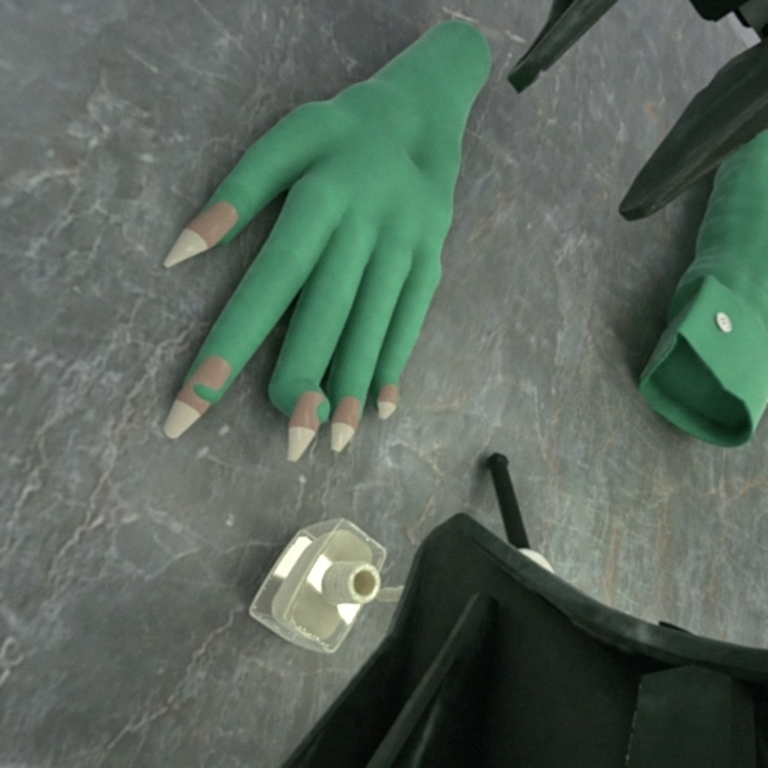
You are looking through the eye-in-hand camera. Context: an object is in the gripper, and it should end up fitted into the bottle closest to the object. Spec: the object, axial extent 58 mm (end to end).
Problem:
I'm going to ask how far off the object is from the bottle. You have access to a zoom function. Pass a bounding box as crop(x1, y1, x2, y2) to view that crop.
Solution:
crop(320, 560, 420, 660)
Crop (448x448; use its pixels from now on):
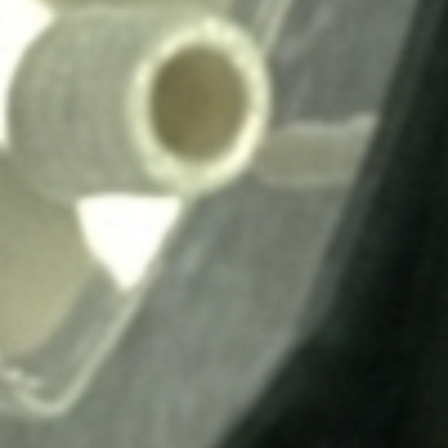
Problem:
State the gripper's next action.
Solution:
Swing the object's tail end 3 degrees away from the camera, pivoting on its leading end. Move the object 3.1 mm up in the image. Then push it straight in.
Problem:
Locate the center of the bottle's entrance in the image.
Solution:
[198, 102]
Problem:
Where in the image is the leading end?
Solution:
[265, 155]
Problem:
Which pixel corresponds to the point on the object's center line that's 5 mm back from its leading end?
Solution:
[308, 154]
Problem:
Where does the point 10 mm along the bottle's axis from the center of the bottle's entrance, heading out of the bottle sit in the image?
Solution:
[288, 101]
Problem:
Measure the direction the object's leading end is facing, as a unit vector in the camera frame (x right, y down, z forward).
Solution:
[-0.51, 0.29, 0.81]
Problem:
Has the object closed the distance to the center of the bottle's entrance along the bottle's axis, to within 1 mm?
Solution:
No
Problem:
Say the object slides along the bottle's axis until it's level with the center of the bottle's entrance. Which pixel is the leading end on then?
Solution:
[201, 155]
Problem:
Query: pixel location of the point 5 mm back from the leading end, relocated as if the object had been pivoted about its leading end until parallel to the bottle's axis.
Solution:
[313, 155]
